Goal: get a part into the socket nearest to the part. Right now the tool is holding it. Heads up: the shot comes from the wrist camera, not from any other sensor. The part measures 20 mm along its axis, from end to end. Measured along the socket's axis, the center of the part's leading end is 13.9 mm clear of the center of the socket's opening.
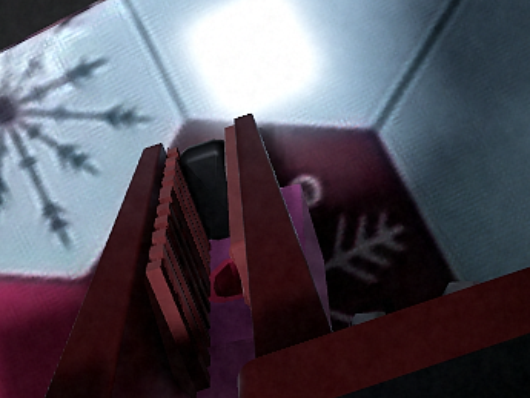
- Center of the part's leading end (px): (232, 233)
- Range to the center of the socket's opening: 14.1 cm
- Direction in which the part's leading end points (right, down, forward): [0.31, 0.93, 0.20]
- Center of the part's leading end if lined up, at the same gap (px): (227, 222)
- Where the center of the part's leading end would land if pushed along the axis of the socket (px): (252, 287)

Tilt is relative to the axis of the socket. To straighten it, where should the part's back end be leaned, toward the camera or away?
It should be leaned toward the camera.

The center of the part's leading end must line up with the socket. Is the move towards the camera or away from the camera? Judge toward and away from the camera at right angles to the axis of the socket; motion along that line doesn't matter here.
Away
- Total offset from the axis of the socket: 4.2 mm
